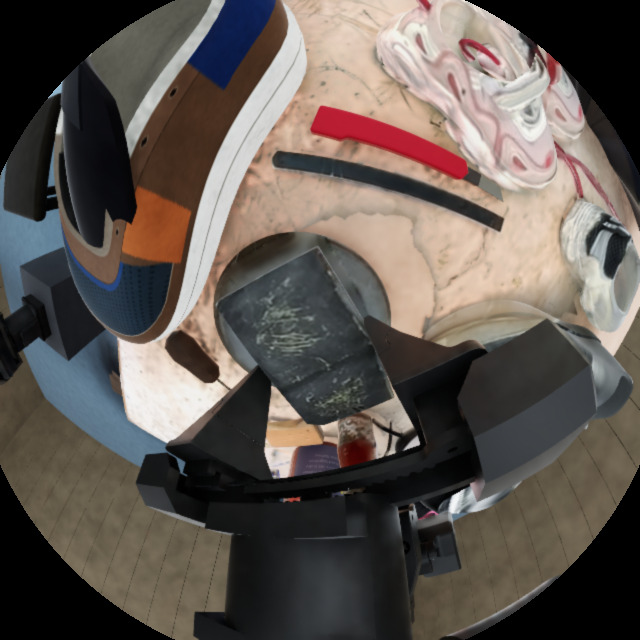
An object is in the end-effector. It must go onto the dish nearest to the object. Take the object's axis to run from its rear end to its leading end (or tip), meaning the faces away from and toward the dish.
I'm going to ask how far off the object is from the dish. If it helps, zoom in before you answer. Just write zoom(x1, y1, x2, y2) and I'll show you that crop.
zoom(150, 140, 540, 530)
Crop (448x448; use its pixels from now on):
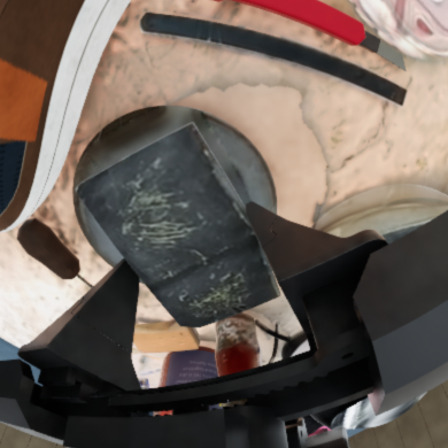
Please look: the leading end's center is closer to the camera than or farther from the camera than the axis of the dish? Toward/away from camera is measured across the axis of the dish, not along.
Closer
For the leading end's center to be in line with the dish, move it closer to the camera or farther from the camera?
Farther
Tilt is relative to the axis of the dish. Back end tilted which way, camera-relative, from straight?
Toward the camera.
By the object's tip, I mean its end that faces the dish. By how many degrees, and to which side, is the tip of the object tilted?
2° to the right
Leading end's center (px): [188, 237]
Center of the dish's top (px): [170, 215]
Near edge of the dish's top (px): [188, 109]
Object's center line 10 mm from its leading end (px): [186, 247]
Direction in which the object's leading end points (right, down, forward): [0.08, -0.41, 0.91]
